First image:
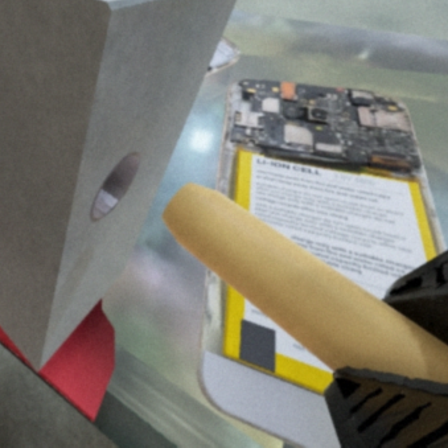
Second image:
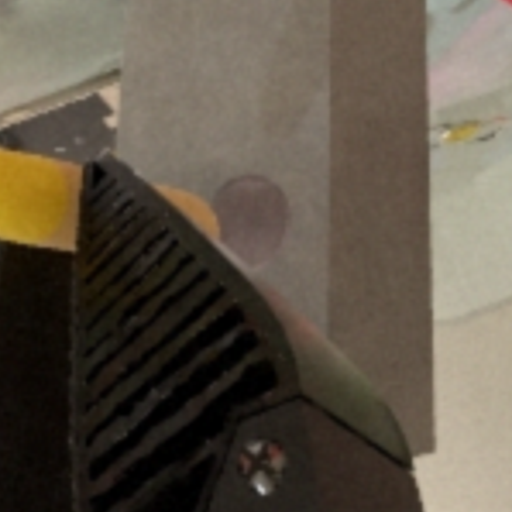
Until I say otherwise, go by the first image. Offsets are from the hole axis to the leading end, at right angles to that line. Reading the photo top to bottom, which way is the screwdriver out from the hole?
Toward the top
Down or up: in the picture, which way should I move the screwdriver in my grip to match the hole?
down
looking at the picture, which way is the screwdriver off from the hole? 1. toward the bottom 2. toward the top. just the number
2
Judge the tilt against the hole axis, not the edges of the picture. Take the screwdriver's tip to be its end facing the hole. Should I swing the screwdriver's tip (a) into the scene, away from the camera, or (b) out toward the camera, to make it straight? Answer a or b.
b
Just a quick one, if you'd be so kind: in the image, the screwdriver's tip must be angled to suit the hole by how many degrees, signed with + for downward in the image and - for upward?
+5°
